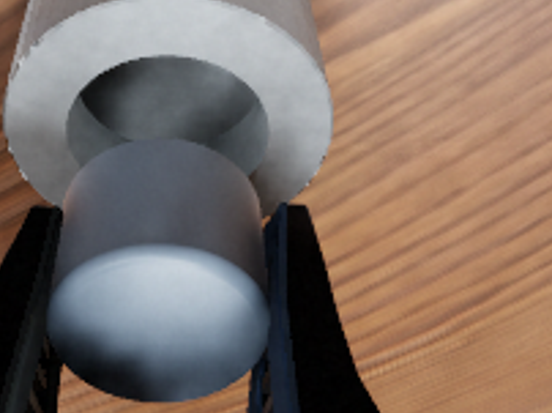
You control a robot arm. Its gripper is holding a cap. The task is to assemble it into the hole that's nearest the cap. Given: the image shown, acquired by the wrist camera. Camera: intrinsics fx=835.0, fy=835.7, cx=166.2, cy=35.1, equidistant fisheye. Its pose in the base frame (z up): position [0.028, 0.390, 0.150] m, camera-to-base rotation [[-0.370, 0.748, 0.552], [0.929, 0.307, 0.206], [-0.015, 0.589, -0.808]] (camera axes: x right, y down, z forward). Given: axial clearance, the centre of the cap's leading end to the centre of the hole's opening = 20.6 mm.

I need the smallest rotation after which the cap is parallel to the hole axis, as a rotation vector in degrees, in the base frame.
[-4, 10, 0]
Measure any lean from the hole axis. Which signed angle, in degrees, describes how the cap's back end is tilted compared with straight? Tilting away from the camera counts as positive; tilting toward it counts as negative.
-11°
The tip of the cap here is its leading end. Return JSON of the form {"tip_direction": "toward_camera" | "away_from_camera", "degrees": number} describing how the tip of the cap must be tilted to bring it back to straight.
{"tip_direction": "toward_camera", "degrees": 11}
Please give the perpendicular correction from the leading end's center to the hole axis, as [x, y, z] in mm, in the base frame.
[0.0, 0.8, 0.0]
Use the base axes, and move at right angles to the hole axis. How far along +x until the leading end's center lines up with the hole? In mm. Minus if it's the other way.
0.0
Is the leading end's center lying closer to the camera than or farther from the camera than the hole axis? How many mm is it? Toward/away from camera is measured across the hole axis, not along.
Closer, 0.3 mm
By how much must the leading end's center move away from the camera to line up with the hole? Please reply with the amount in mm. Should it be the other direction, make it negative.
+0.3
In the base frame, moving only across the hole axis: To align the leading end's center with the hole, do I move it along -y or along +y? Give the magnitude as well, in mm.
+y, 0.8 mm
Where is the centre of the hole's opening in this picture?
(167, 136)
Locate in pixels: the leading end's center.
(161, 221)
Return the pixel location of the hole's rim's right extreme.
(268, 138)
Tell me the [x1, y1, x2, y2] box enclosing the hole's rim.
[66, 55, 268, 204]
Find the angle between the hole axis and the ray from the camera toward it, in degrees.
43 degrees
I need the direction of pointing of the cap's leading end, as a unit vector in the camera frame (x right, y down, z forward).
[0.01, -0.43, 0.90]
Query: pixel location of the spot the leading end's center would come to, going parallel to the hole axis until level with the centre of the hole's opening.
(163, 134)
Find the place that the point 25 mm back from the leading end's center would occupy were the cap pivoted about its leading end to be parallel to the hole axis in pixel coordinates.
(157, 351)
